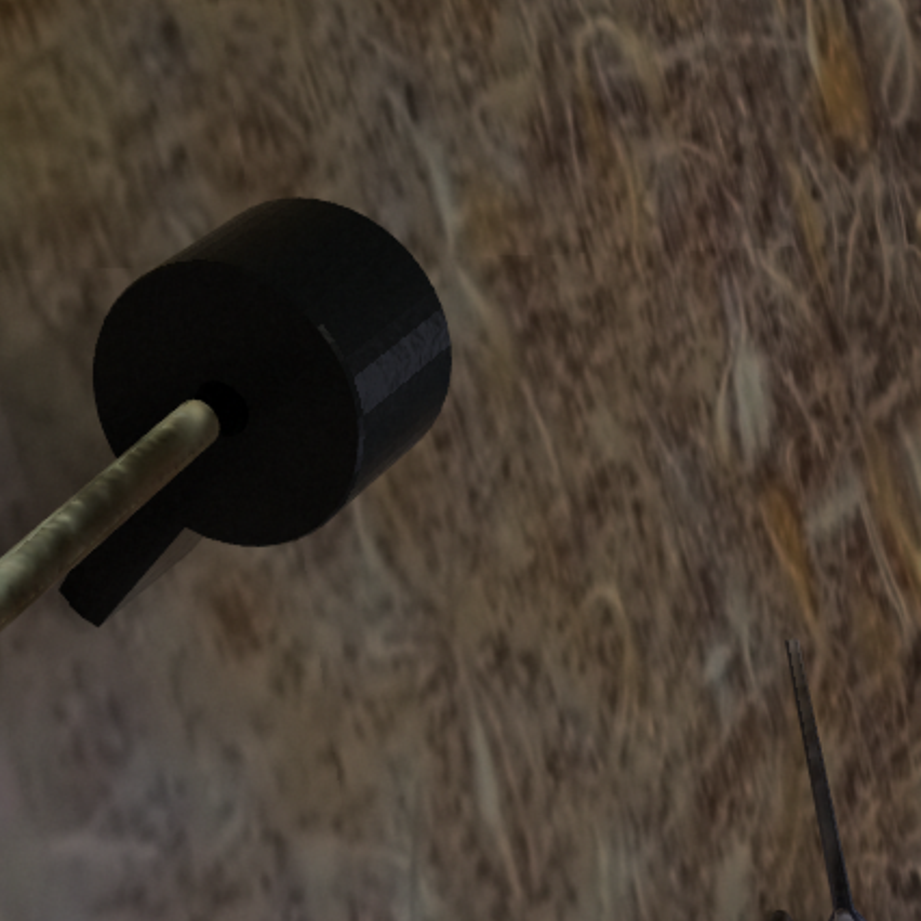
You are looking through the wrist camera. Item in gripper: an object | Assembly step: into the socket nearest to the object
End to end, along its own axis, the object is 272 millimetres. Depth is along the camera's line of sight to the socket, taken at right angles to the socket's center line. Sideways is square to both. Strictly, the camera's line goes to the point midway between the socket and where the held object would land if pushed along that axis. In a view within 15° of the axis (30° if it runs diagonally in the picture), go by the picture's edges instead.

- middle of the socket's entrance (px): (221, 408)
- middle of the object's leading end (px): (199, 422)
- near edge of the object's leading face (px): (214, 410)
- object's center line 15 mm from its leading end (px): (110, 489)
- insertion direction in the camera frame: [0.57, -0.37, 0.74]
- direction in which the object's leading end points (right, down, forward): [0.60, -0.40, 0.69]
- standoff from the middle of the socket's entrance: 2 mm
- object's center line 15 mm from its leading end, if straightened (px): (116, 484)
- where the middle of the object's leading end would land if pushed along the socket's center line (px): (208, 414)
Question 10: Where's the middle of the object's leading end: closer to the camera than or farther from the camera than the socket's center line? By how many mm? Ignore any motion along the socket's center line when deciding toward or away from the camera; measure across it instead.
2 mm farther
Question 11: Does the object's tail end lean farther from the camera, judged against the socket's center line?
yes
